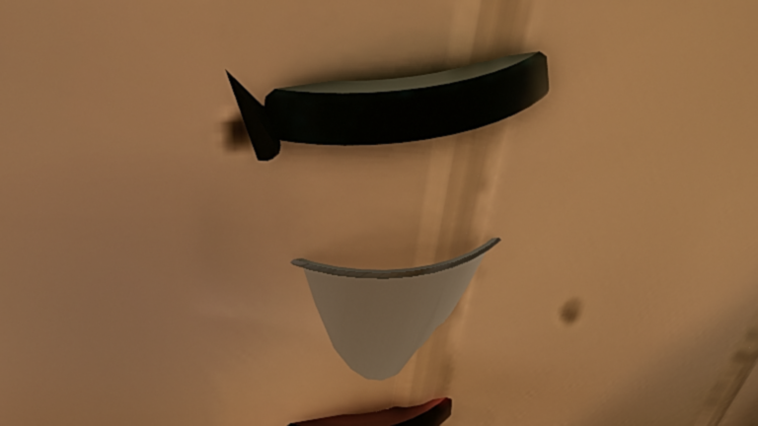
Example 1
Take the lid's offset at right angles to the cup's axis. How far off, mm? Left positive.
1 mm
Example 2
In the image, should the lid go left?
No
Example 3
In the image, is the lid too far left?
Yes
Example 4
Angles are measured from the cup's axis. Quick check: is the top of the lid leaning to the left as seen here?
Yes.
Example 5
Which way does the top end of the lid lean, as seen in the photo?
Left
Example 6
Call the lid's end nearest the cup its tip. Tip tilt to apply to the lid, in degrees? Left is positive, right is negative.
+8°
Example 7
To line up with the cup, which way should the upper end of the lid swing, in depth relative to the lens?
Toward the lens
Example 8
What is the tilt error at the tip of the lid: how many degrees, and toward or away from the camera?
3° toward the camera
